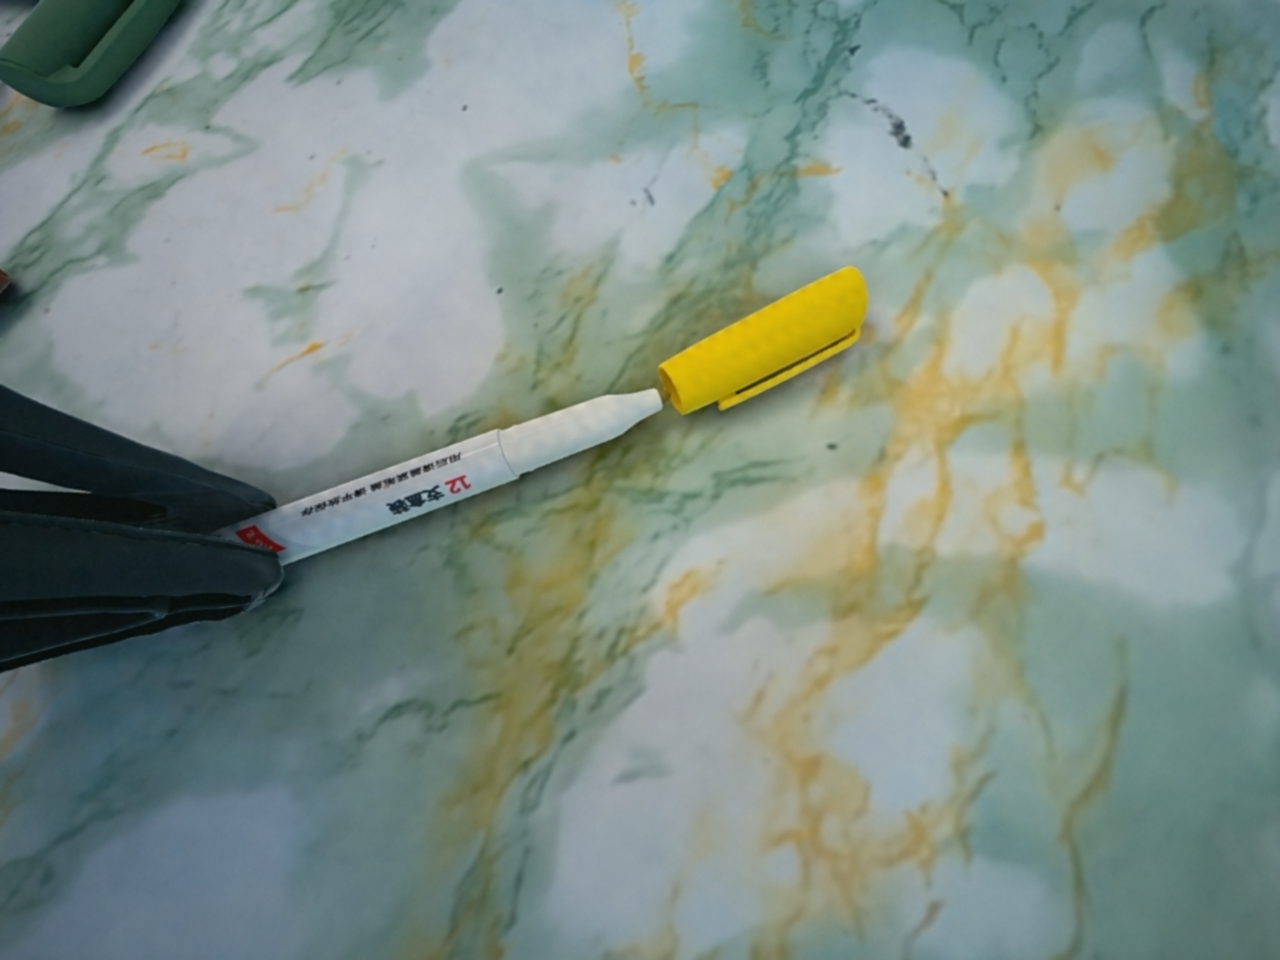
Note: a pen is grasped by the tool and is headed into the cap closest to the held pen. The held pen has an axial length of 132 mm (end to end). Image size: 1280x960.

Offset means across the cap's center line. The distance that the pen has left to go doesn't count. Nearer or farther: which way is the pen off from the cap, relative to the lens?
Nearer
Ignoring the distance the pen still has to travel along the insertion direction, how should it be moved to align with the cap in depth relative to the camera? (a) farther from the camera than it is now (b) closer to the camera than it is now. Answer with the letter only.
a
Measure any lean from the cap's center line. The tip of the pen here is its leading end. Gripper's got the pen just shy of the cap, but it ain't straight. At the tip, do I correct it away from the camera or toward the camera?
Away
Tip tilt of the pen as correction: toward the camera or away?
As correction, the tip should be tilted 4.0° away from the camera.
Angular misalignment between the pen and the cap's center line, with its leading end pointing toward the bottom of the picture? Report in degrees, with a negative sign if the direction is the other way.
7.0
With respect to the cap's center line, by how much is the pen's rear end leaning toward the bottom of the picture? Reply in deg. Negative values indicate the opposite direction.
-7.0
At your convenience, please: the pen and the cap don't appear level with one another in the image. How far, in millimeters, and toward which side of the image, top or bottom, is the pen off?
Toward the bottom, 0.6 mm
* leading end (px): (670, 394)
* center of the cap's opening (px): (670, 390)
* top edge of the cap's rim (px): (660, 368)
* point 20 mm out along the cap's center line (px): (578, 437)
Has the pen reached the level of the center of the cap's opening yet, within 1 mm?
yes
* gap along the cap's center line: 0.6 mm
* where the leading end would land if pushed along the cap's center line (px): (673, 392)
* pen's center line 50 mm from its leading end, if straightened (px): (430, 517)
